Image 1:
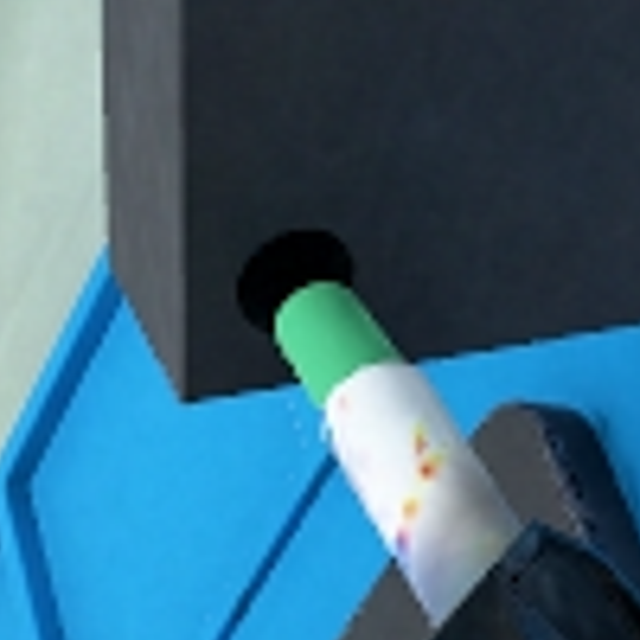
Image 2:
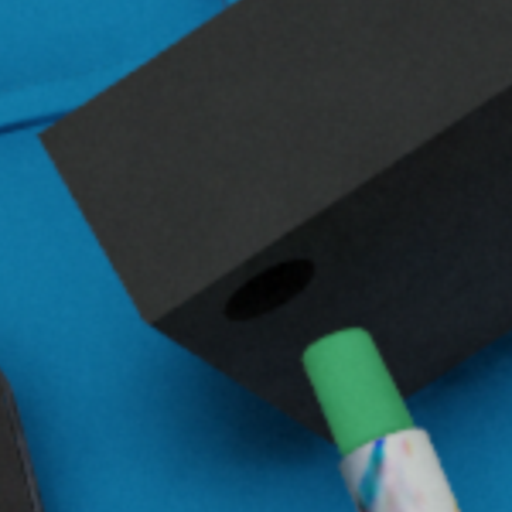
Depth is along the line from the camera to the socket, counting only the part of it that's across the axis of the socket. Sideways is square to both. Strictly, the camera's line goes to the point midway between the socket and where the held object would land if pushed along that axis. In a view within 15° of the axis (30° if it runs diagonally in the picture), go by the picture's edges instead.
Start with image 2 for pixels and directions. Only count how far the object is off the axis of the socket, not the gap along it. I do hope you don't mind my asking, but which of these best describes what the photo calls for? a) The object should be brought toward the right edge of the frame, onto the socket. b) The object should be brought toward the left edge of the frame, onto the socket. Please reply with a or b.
b
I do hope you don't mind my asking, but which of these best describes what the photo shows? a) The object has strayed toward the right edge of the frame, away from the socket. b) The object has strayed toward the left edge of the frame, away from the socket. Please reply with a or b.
a
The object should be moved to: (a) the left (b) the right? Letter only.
a
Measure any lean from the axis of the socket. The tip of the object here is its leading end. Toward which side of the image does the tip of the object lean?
Right
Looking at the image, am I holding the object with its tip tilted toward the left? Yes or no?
No
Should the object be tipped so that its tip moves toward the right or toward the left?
Its tip should move toward the left.
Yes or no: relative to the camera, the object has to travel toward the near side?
No
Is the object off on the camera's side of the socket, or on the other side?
the camera's side
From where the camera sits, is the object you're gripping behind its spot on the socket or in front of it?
In front
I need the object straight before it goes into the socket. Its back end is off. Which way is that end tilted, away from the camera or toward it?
Away from the camera.
